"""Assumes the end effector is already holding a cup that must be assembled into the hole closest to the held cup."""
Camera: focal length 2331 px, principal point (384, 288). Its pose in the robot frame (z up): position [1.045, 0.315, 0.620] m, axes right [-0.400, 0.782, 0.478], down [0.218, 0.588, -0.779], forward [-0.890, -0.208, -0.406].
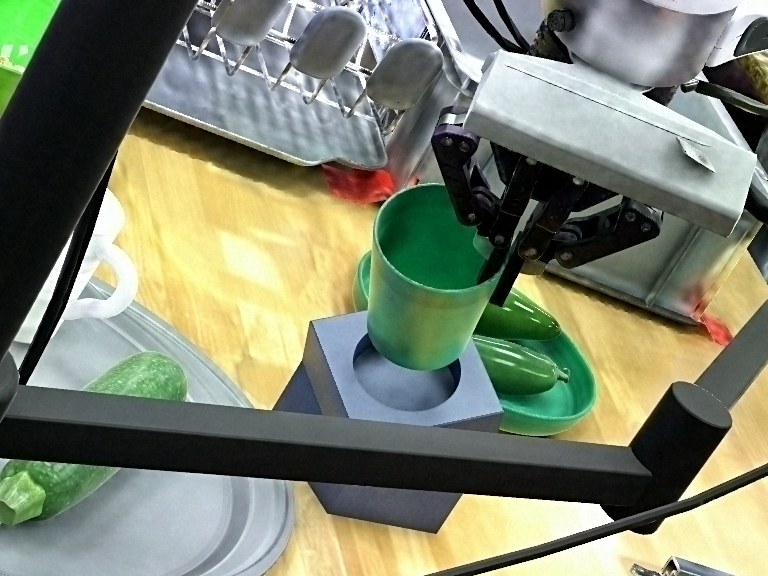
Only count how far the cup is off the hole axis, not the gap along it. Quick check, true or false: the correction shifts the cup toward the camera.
True
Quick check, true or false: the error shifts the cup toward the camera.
False
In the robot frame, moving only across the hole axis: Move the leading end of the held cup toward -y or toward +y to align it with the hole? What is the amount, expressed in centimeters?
+y, 0.16 cm
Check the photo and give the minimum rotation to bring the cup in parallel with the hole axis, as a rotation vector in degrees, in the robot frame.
[0, 1, 0]
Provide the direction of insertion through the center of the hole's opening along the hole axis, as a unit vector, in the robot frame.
[-0.51, 0.08, -0.85]
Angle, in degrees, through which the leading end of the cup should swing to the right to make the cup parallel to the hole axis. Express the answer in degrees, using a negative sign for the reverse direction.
0
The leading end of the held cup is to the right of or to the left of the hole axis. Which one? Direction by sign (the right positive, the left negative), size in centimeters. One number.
0.05
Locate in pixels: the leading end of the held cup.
(417, 330)
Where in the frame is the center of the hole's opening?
(407, 366)
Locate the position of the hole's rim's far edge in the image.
(418, 324)
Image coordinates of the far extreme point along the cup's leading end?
(427, 291)
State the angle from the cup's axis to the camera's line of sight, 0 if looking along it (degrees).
38 degrees
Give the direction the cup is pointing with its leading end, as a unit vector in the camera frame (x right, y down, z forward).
[-0.15, 0.60, 0.78]
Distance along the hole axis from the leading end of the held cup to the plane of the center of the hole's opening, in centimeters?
2.81 cm
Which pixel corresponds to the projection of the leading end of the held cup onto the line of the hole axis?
(414, 337)
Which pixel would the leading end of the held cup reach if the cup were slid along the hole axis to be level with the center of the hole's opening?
(409, 359)
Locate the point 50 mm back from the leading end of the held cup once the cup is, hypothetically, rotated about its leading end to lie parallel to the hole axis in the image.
(431, 276)
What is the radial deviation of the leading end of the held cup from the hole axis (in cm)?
0.50 cm
